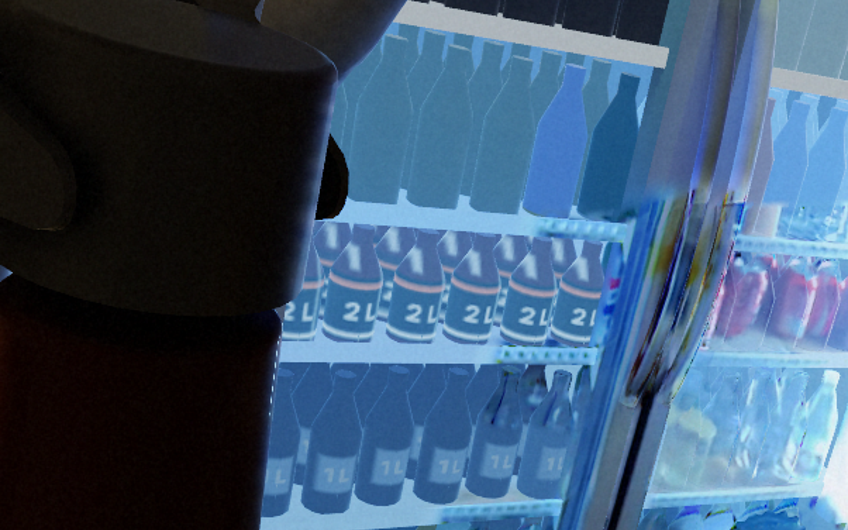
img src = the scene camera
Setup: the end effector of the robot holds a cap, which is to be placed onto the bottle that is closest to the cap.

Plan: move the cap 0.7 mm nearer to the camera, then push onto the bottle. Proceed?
Yes. It's already straight, so go ahead.
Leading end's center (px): [149, 257]
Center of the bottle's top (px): [145, 302]
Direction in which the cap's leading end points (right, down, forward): [-0.28, 0.89, 0.37]
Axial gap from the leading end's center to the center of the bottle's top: 4.8 mm
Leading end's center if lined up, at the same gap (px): [149, 259]
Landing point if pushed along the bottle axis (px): [145, 300]
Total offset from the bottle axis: 0.7 mm
